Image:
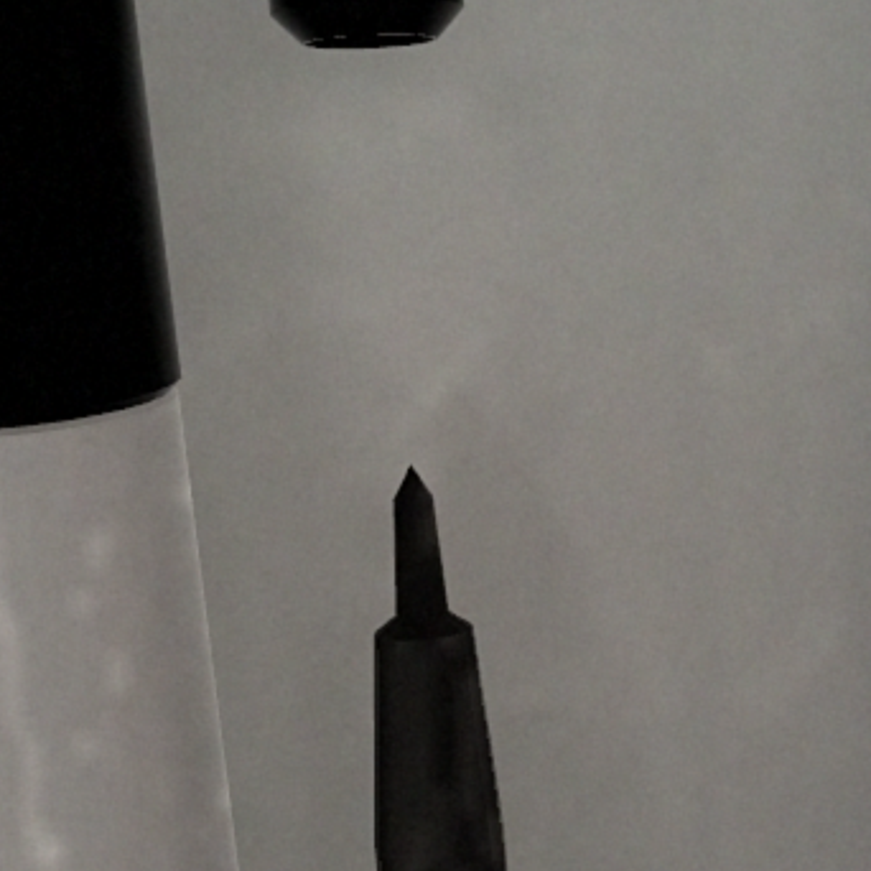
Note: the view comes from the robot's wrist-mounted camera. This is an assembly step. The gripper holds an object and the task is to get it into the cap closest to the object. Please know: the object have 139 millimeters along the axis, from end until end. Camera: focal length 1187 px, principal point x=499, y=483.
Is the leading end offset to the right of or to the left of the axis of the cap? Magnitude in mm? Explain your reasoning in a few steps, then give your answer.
Leading end at x=410, y=464, cap at x=369, y=41
Gap along the axis ≈ 23.5 mm
Pushed straight in, it lands at x=380, y=44
Its miss has a component of 10.9 px to the right
Scale that way ≈ 18.75 px/mm
Offset = 10.9 / 18.75 = 0.6 mm
Final answer: 0.6 mm right
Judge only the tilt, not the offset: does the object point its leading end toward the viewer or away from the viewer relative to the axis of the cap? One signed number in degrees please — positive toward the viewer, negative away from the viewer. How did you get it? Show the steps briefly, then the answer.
If it were straight, the object would be seen about 104° from end-on
It's seen about 94° from end-on
Its back end leans 104 - 94 = 10° toward the viewer, so its leading end points away from the viewer
Final answer: -10
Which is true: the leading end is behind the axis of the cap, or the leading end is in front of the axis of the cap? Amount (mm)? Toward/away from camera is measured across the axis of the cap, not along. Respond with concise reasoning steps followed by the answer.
Leading end at x=410, y=464, cap at x=369, y=41
Gap along the axis ≈ 23.5 mm
Pushed straight in, it lands at x=380, y=44
Its miss has a component of 3.3 px away from the viewer
Scale that way ≈ 1.87 px/mm
Offset = 3.3 / 1.87 = 1.8 mm
Final answer: 1.8 mm behind
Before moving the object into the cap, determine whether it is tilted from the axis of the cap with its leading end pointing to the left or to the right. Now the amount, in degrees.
0 degrees
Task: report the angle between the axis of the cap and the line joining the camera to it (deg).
85
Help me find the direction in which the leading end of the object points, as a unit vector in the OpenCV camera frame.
[-0.07, -0.99, -0.09]
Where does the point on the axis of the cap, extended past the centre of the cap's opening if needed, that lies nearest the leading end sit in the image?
x=401, y=472
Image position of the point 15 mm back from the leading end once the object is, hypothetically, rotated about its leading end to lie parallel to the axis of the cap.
x=427, y=695
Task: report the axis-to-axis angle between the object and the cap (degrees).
10
